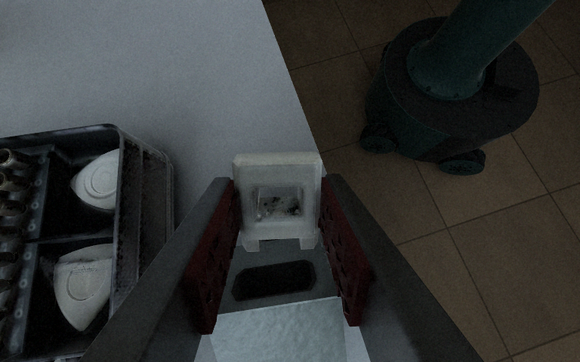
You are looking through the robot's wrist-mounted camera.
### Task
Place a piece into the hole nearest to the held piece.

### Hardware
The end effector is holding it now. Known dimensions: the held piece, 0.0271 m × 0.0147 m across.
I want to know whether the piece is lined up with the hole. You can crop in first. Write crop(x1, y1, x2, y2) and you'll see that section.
crop(180, 110, 380, 310)
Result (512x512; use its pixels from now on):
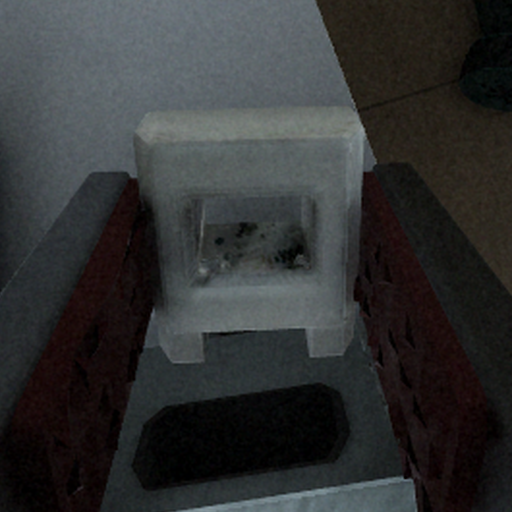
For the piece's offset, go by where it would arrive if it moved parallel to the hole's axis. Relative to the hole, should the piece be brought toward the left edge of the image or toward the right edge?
It should be brought toward the left edge.
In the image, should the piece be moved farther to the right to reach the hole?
No
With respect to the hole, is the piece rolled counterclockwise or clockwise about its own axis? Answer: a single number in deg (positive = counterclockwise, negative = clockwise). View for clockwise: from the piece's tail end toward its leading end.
-1
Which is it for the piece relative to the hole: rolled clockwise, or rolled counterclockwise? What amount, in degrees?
1 degree clockwise
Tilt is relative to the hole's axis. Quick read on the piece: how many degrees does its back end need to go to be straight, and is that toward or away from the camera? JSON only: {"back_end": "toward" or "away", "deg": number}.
{"back_end": "away", "deg": 9}
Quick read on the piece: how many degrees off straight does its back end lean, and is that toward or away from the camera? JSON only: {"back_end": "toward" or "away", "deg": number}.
{"back_end": "toward", "deg": 9}
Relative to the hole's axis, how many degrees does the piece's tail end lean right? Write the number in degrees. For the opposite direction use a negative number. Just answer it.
6
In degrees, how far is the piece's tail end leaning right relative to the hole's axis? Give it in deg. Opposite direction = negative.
6
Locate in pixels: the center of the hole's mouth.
(242,431)
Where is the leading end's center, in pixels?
(257,340)
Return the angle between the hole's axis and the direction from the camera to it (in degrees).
52
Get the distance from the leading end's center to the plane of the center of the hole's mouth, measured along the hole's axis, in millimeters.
13.4
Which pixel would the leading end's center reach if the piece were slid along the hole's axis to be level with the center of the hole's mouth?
(271,419)
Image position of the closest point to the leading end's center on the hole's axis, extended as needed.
(227,351)
